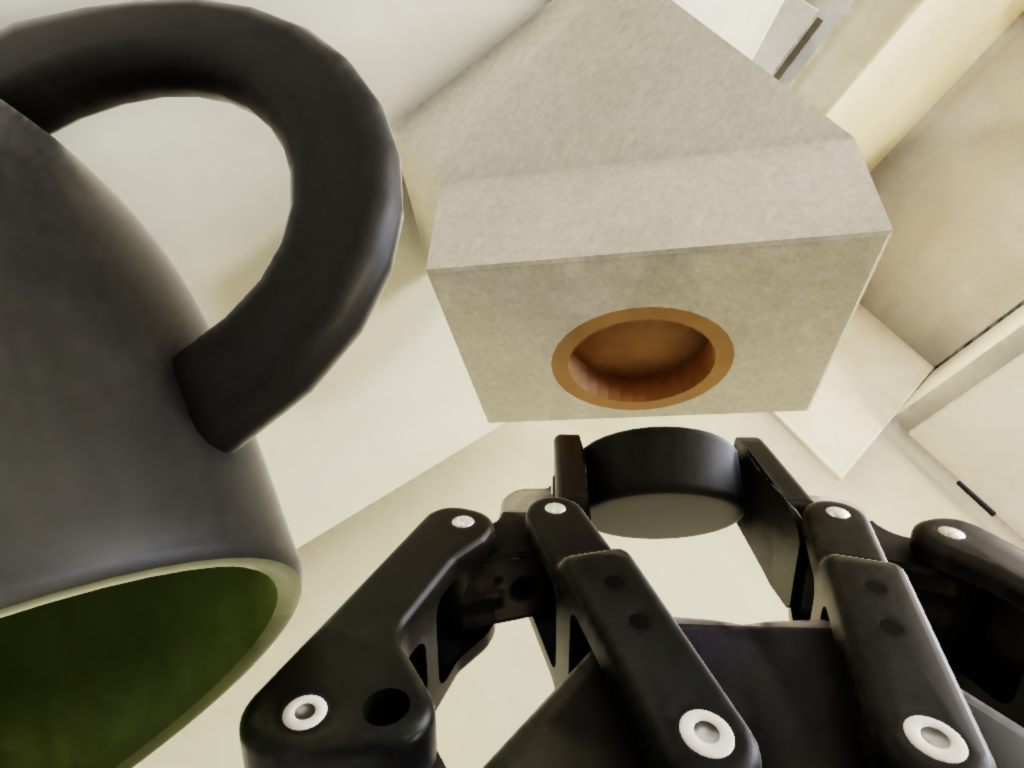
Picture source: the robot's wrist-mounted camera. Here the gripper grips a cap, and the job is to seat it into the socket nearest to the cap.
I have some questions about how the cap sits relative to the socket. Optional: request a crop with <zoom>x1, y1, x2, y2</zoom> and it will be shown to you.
<zoom>430, 200, 800, 570</zoom>
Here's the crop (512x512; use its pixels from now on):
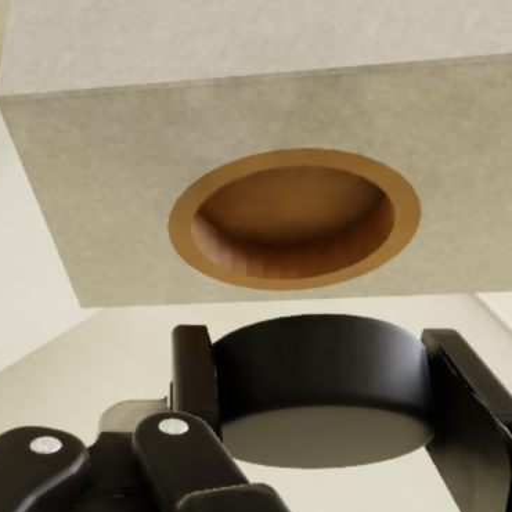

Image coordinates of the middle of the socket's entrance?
(291,228)

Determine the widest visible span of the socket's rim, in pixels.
204

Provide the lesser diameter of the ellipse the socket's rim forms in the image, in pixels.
113

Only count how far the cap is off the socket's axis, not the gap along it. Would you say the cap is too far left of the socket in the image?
No

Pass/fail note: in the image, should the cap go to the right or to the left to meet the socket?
To the left

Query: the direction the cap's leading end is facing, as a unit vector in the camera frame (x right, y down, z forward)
[0.04, -0.87, 0.49]

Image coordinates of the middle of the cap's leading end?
(310,356)

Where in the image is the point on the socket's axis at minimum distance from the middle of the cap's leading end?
(301,357)

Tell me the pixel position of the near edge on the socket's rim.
(285,165)

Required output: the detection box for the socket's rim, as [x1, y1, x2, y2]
[191, 165, 395, 279]

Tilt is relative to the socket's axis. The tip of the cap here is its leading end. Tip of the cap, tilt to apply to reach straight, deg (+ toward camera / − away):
-4°

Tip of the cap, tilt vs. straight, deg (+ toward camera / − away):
4°

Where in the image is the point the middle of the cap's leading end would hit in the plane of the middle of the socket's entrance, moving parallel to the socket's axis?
(299,226)
